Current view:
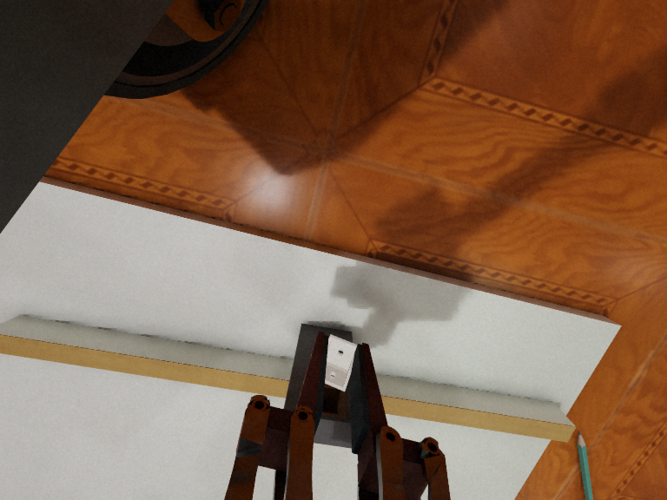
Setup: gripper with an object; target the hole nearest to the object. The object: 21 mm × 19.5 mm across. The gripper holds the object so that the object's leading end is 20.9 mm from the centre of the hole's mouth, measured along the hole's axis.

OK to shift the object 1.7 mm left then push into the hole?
Not yet. Swing the object's back end 5.1 degrees left, pivoting on its leading end. Turn it 13.9 degrees counterclockwise, as seen from its back end. Then make that move, and guide it straight in.

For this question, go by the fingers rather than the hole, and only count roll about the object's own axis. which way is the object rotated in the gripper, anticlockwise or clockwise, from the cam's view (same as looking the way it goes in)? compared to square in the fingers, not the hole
clockwise

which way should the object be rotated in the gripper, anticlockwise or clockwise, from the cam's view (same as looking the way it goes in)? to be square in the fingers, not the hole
anticlockwise
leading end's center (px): [332, 375]
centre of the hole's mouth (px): [324, 399]
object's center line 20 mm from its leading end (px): [341, 350]
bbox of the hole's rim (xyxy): [307, 385, 341, 414]
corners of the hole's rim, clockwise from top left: [309, 385], [340, 389], [341, 414], [307, 409]
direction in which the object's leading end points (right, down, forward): [-0.27, 0.92, 0.29]
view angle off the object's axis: 50.2 degrees
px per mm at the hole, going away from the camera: 1.1
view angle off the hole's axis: 46.2 degrees
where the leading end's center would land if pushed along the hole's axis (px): [327, 400]
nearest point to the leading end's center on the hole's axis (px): [330, 374]
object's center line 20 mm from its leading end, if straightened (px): [338, 349]
